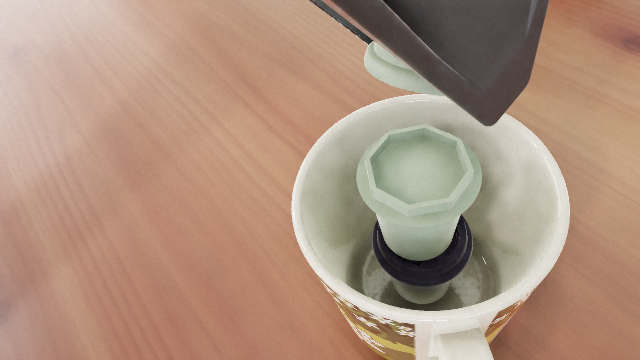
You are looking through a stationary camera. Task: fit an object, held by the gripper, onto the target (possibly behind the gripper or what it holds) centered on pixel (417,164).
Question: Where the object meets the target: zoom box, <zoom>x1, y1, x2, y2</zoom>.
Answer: <zoom>240, 0, 560, 320</zoom>
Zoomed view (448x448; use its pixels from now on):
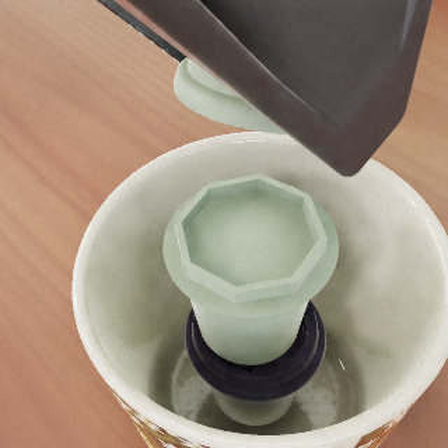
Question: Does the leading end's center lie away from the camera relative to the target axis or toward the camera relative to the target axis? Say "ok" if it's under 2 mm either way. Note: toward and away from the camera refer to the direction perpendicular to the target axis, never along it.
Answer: Away
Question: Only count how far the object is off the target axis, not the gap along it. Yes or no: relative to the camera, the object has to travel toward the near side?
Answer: Yes
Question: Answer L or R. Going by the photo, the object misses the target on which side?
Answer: R
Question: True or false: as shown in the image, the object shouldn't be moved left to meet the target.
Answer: False
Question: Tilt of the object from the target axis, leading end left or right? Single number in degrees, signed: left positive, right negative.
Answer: 6.1
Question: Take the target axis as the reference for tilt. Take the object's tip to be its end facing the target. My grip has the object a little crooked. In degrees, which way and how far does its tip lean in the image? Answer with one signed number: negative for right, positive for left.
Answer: 6.1°
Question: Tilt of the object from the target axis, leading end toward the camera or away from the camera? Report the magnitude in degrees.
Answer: Toward, 20.8°
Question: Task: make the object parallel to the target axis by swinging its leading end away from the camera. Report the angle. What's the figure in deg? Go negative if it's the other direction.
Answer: 20.8
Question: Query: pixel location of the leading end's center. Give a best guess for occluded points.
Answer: (281, 90)
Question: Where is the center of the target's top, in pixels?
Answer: (248, 229)
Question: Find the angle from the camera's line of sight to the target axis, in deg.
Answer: 36.9°
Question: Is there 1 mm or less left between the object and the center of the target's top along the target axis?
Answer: No
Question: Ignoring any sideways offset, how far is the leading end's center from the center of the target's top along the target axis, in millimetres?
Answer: 29.7 mm
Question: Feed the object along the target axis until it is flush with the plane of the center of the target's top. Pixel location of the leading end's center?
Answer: (275, 202)
